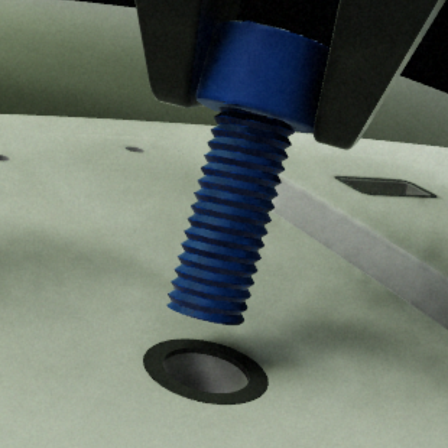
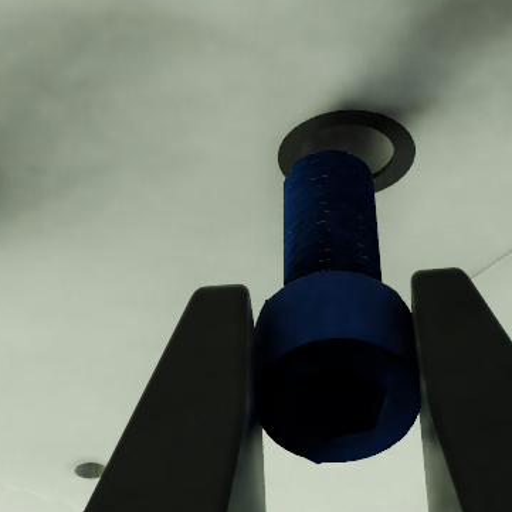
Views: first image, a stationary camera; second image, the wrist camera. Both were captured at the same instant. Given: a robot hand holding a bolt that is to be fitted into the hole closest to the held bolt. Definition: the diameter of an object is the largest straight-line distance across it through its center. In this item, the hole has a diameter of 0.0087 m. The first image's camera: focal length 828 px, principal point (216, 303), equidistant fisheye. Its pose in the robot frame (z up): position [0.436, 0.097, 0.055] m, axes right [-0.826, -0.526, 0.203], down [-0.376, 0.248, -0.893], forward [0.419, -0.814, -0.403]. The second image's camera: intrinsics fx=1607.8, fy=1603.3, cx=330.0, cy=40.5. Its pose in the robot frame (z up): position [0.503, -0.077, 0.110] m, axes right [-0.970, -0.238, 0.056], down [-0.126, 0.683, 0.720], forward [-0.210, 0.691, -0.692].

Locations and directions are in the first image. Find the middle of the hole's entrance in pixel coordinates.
(206, 369)

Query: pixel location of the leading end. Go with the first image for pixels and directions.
(204, 314)

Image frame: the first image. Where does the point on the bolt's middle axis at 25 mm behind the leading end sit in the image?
(268, 71)

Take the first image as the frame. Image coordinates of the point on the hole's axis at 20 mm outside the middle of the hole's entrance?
(249, 179)

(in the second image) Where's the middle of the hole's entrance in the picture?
(346, 155)

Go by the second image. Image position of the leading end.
(328, 183)

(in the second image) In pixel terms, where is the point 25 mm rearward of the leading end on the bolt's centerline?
(336, 372)

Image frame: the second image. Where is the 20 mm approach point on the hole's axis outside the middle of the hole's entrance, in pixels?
(361, 338)

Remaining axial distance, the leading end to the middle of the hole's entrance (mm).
5 mm

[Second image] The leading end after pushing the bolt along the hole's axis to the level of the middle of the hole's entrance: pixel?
(325, 142)

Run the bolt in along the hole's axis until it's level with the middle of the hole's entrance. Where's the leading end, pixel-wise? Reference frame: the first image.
(195, 355)

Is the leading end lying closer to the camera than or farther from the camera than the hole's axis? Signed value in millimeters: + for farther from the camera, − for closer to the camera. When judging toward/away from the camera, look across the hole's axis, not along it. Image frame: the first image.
2

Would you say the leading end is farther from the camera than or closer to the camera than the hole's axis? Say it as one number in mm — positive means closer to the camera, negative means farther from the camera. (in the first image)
-2

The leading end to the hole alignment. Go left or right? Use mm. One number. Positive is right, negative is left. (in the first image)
1

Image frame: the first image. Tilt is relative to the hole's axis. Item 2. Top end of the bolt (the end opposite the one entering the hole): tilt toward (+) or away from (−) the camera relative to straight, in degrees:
-16°
